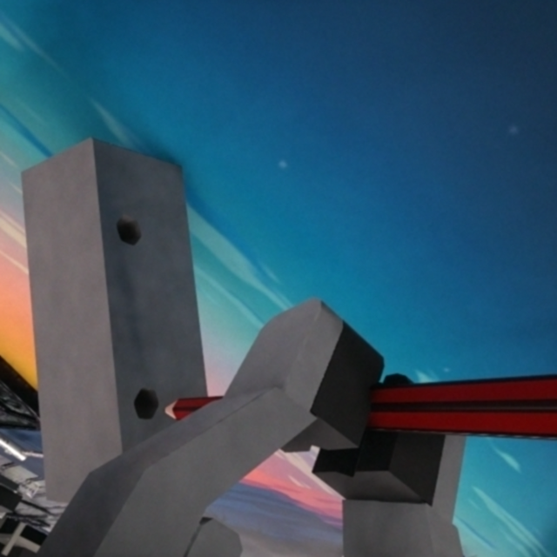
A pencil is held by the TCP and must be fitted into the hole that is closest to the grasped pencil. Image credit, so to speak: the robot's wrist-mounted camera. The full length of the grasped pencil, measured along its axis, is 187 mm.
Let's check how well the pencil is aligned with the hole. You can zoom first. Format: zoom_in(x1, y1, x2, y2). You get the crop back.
zoom_in(60, 290, 240, 470)
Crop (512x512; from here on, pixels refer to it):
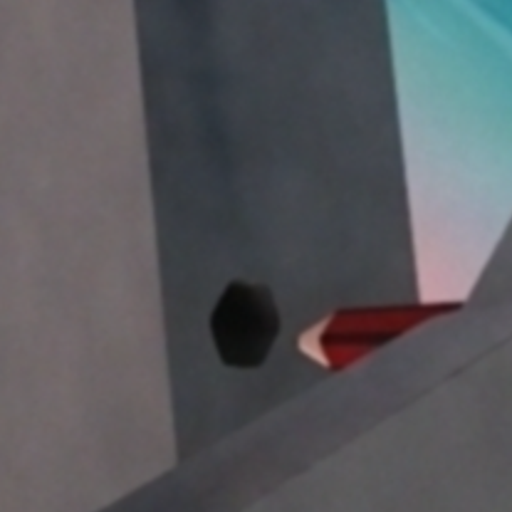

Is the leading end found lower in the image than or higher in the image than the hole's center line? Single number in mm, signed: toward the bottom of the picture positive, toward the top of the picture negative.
2.3

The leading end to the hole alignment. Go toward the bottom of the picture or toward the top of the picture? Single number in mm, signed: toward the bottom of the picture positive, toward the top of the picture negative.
-2.3

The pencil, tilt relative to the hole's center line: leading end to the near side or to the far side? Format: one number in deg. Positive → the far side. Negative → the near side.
27

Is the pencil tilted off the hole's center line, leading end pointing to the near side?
No
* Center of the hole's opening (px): (246, 323)
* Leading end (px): (295, 341)
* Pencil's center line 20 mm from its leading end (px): (354, 340)
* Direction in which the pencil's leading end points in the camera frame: [-0.51, 0.23, 0.83]
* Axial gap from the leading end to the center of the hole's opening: 8.4 mm
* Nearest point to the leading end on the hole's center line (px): (295, 321)
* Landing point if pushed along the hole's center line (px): (246, 342)
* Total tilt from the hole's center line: 27°
